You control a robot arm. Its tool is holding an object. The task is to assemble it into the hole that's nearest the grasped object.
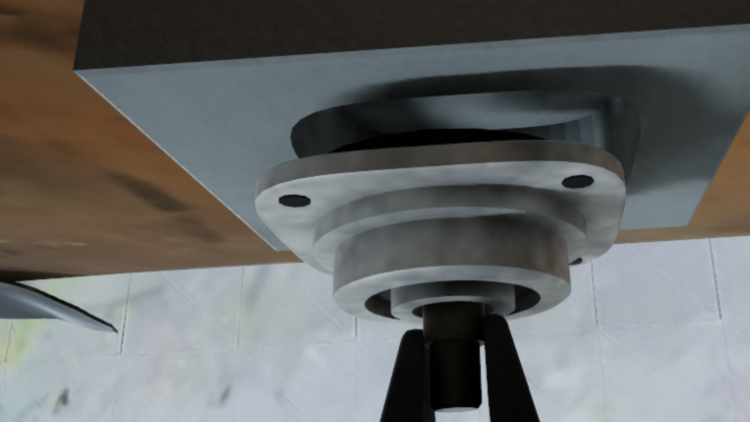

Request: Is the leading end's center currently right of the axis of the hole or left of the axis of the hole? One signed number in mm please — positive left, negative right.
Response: +4.2
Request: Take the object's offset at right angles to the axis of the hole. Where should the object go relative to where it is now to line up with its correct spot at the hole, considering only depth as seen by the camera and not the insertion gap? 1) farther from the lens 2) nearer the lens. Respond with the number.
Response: 1
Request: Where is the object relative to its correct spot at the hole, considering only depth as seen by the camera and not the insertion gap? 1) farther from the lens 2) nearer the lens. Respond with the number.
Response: 2
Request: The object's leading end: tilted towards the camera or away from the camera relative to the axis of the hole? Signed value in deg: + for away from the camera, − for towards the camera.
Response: +1
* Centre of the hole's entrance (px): (473, 169)
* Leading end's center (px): (450, 194)
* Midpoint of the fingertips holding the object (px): (456, 333)
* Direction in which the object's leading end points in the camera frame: [-0.05, -0.93, 0.38]
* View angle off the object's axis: 69 deg
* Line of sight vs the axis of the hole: 68 deg
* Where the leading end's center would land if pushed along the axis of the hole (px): (449, 153)
